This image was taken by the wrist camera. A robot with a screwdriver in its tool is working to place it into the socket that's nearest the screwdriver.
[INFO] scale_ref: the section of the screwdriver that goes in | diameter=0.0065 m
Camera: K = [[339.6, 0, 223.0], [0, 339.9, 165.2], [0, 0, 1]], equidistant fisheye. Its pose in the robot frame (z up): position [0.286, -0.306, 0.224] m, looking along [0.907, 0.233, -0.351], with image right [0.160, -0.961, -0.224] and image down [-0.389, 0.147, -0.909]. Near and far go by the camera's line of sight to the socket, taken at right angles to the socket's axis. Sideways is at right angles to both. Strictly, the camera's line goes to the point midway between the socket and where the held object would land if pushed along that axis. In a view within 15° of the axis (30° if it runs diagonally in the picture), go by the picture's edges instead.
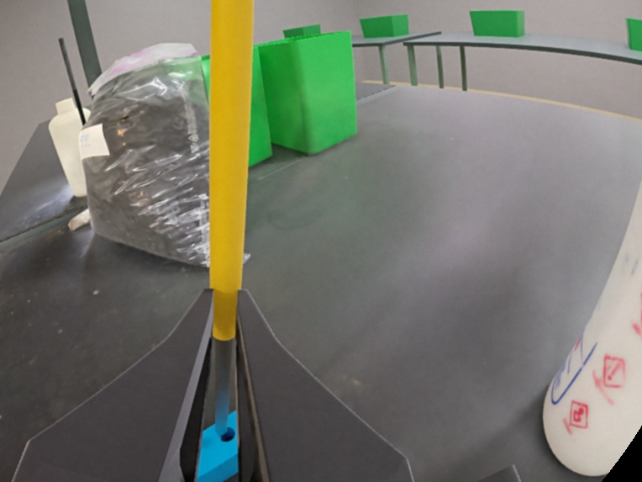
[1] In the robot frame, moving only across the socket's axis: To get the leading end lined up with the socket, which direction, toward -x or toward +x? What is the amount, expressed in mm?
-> +x, 2.4 mm
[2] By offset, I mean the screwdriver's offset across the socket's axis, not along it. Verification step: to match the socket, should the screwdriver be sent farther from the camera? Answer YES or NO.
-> YES
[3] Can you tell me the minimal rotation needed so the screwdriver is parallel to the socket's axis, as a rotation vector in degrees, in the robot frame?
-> [-14, -1, 0]
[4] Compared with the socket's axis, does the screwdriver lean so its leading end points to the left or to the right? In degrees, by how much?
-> left, 12 degrees
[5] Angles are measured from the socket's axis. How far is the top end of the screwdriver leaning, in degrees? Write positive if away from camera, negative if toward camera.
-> -7°
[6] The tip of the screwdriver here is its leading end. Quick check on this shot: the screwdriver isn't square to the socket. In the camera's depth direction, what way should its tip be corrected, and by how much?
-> Toward the camera, 7°
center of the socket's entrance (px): [226, 434]
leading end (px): [221, 430]
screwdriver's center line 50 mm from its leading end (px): [222, 389]
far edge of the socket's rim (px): [222, 427]
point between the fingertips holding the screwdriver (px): [225, 302]
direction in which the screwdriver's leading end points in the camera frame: [-0.02, 0.93, 0.38]
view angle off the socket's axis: 27 degrees
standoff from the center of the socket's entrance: 11.7 mm
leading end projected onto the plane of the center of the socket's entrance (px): [225, 437]
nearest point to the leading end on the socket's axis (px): [221, 426]
